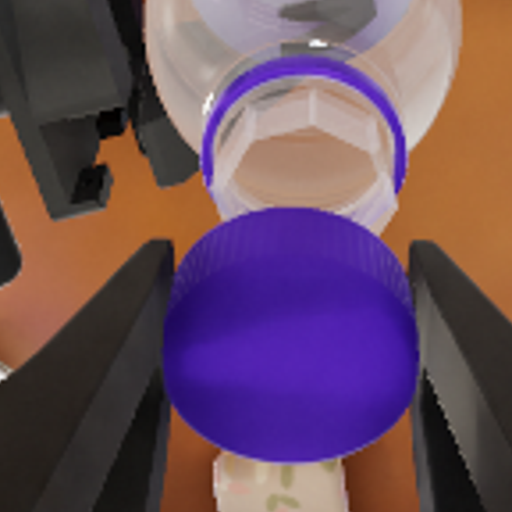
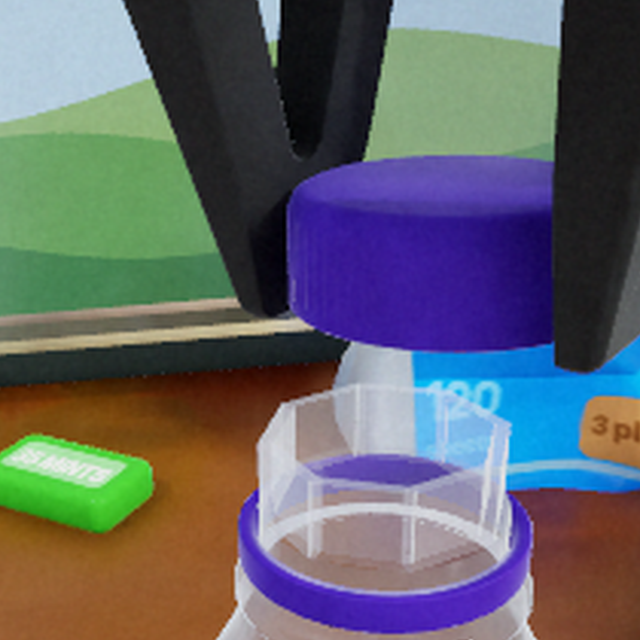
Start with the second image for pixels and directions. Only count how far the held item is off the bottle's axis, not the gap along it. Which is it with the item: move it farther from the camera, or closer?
Move it closer to the camera, 6.5 mm.
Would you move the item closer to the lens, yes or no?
Yes
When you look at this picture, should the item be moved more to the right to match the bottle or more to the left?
left
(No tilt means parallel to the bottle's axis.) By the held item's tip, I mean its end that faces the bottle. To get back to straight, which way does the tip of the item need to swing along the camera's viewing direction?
Away from the camera
